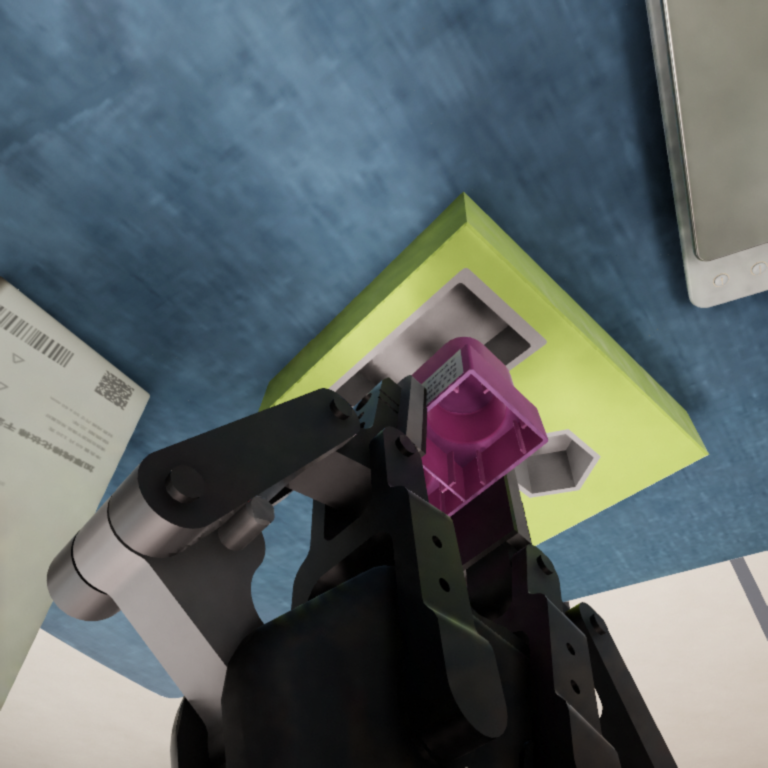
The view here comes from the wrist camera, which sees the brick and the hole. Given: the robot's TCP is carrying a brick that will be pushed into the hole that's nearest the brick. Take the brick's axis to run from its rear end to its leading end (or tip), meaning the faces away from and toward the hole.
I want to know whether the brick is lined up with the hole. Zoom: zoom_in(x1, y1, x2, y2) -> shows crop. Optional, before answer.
zoom_in(270, 210, 640, 580)
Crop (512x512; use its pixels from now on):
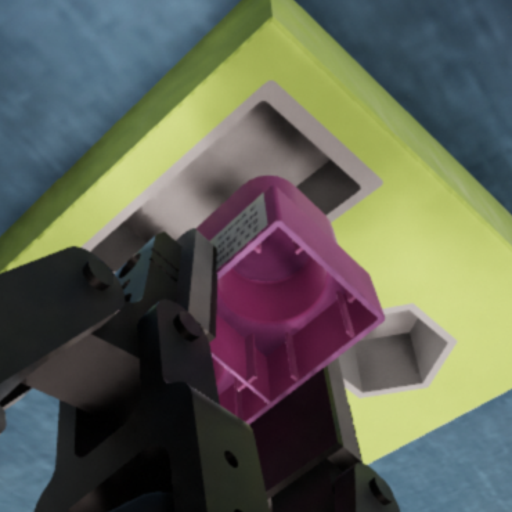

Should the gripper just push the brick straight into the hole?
Not yet. Tilt the brick's rear end 12° farther from the camera, pivoting on its leading end. Then guide it straight in.

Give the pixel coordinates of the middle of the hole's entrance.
(219, 221)

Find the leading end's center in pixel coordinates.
(220, 276)

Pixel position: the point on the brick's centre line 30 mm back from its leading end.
(221, 342)

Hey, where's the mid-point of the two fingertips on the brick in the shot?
(232, 332)

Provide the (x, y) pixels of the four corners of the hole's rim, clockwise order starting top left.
(88, 252), (263, 98), (362, 188), (183, 321)

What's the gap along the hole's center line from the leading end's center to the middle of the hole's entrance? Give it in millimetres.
22.5 mm

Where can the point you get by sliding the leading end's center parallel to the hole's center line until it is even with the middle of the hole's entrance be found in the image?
(221, 223)

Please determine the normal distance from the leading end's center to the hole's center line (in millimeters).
0.7 mm
